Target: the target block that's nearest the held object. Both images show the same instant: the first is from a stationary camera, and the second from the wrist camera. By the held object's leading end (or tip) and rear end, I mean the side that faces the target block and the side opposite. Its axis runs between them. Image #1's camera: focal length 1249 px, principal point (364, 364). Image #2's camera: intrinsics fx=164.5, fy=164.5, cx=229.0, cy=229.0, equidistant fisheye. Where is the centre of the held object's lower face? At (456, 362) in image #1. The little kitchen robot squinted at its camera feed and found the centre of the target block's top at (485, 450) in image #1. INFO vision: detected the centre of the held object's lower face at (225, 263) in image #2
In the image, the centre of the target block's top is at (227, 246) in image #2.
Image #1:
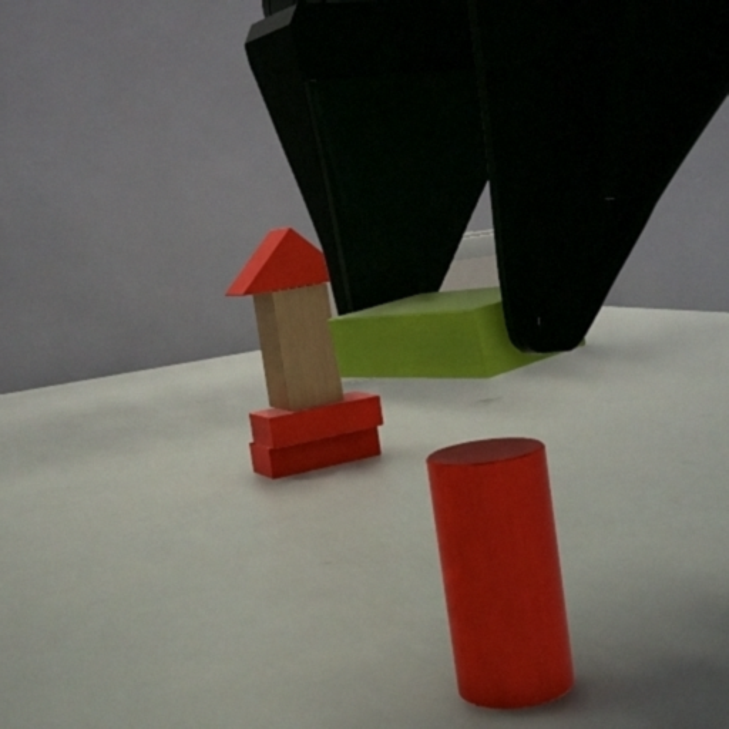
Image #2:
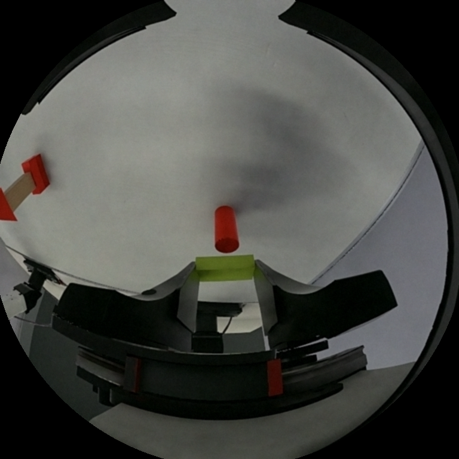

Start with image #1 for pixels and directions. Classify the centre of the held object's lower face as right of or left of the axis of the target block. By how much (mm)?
Left, 3 mm
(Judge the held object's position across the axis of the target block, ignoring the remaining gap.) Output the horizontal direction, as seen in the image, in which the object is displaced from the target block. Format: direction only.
left
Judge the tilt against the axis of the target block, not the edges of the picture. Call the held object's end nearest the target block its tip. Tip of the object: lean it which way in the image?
Left
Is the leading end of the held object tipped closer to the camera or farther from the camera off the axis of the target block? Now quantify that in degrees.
Farther, 1 deg
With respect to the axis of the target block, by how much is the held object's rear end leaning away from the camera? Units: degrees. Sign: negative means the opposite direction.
-1
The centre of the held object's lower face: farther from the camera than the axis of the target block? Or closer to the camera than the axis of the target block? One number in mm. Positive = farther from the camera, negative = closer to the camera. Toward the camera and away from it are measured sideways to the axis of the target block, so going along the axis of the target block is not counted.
1
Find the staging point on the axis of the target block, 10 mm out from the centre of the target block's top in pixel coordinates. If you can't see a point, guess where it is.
(478, 402)
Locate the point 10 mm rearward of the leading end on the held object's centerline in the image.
(446, 315)
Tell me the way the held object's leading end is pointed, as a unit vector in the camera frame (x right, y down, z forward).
[0.21, 0.97, 0.13]
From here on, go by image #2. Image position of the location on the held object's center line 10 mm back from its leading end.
(225, 272)
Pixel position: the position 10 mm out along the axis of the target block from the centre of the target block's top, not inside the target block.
(227, 254)
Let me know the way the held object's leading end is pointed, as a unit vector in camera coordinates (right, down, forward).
[-0.05, -0.75, 0.66]
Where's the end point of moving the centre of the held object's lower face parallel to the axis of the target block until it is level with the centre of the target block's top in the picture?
(224, 247)
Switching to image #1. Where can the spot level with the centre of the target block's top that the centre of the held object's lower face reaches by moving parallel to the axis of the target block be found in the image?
(468, 451)
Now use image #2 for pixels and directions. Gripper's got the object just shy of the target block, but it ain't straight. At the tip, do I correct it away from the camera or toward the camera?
Away
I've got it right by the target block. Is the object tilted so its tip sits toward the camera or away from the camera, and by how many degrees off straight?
Tip toward the camera, 4°
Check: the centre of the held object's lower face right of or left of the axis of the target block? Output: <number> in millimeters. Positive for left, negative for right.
3
